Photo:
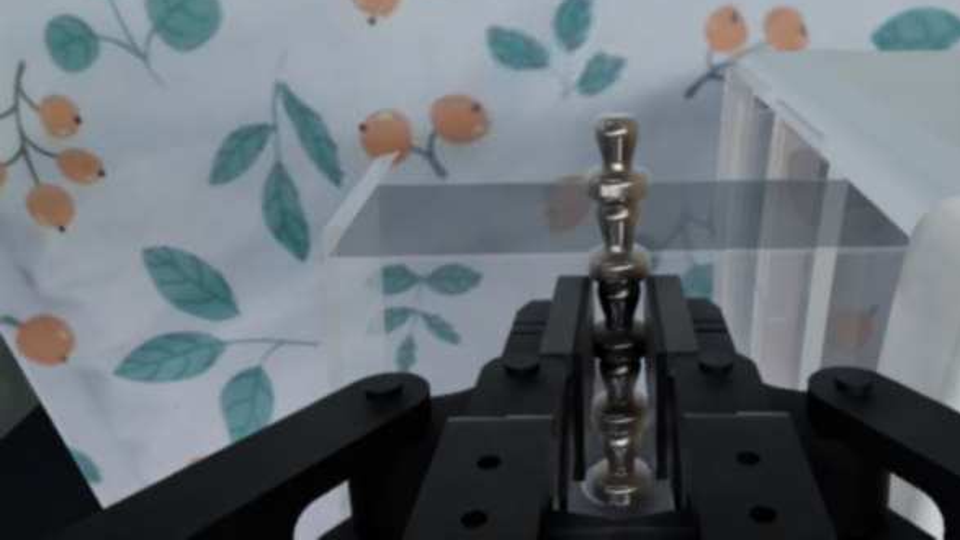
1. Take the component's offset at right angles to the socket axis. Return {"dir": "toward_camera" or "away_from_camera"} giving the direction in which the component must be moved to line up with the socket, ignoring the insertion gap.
{"dir": "away_from_camera"}
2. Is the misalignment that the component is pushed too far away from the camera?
No
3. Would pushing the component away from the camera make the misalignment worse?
No
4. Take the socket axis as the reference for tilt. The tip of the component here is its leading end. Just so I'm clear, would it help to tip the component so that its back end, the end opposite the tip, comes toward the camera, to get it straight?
Yes
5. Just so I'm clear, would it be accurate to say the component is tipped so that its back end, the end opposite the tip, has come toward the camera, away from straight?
No
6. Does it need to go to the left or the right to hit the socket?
left
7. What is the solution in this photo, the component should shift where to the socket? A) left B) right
A
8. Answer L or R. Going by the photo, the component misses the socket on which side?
R
